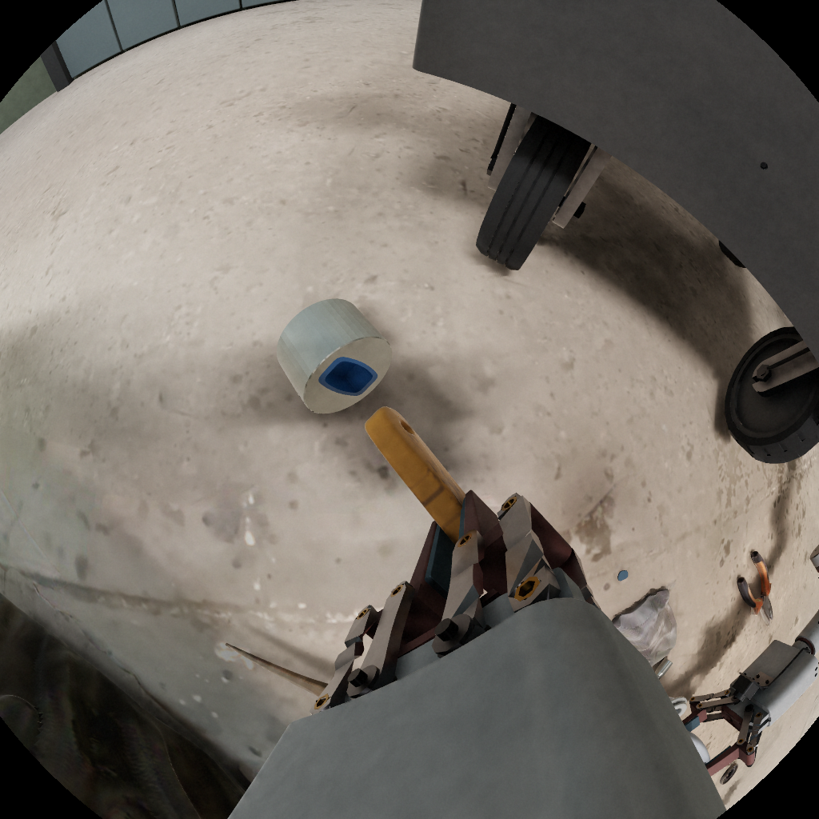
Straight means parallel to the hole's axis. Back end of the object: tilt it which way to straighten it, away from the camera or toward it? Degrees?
Away from the camera, 3°
